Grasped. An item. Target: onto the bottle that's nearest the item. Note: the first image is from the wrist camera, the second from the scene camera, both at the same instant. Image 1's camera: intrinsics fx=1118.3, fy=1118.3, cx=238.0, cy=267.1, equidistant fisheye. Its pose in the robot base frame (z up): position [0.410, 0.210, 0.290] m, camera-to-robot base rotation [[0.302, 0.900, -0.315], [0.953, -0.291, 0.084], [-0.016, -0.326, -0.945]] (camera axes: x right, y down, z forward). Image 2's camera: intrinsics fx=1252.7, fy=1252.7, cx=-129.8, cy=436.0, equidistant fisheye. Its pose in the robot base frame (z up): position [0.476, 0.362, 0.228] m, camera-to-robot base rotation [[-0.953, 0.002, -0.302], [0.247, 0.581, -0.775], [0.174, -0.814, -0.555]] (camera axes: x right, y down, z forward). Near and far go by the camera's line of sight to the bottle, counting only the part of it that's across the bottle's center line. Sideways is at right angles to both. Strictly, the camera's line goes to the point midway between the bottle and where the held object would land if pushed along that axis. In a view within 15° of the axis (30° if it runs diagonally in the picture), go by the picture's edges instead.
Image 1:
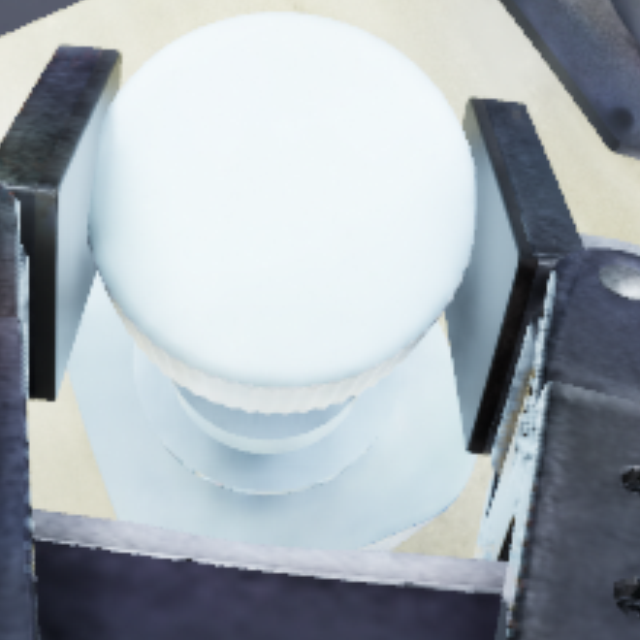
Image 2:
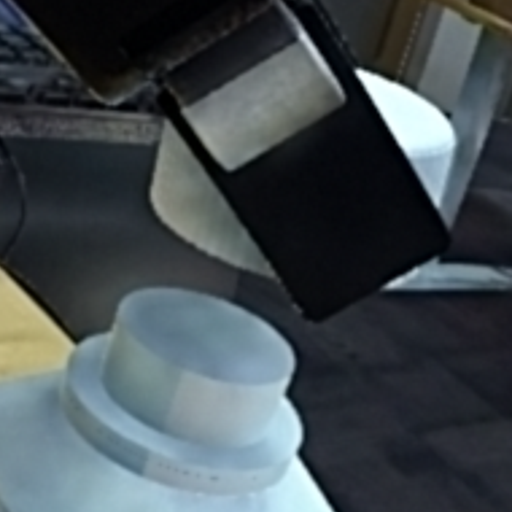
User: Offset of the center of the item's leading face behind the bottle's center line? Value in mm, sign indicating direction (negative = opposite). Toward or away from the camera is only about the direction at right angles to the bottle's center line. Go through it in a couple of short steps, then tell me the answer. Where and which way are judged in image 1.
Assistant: Image 1: leading end at (276, 240), bottle at (268, 335)
Image 2: leading end at (287, 223), bottle at (208, 333)
Let g be the gap along the axis, d the offset away from image 1's camera, and s the offset to the right in image 1
s ≈ 0.5 mm
In image 1 it looks 11.0 mm out along the axis: 0.27 g + 0.96 d - 0.01 s = 11.0
In image 2 it looks 19.0 mm out along the axis: 0.91 g + 0.12 d - 0.4 s = 19.0
Solving: g = 20.3 mm, d = 5.7 mm
Answer: 5.7
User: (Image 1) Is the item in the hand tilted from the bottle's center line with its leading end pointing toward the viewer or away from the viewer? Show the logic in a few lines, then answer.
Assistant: Leading end at (276, 240)
20 mm back along its center line: (282, 189)
If it were straight, that would be at (279, 170)
The difference has a component of 17.8 px toward the viewer
At about 9.21 px/mm, that's 17.8 / 9.21 = 1.9 mm
Its top leans asin(1.9 / 20) = 5° that way, so its leading end points away from the viewer
Answer: Away
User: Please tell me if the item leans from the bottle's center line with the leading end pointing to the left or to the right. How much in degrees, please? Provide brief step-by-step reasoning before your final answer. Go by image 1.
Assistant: Leading end at (276, 240)
20 mm back along its center line: (282, 189)
If it were straight, that would be at (279, 170)
The difference has a component of 3.6 px to the right
At about 10.05 px/mm, that's 3.6 / 10.05 = 0.4 mm
Its top leans asin(0.4 / 20) = 1° that way, so its leading end points to the left
Answer: Left, 1°
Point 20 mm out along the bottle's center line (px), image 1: (270, 288)
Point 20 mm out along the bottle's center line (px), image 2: (248, 215)
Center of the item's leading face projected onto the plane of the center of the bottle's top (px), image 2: (244, 343)
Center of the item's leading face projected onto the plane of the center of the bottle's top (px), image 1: (274, 293)
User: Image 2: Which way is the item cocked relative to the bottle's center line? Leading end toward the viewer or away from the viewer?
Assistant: Away
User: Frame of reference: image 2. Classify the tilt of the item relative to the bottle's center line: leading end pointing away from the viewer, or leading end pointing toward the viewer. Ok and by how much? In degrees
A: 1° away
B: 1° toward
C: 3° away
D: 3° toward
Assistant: C
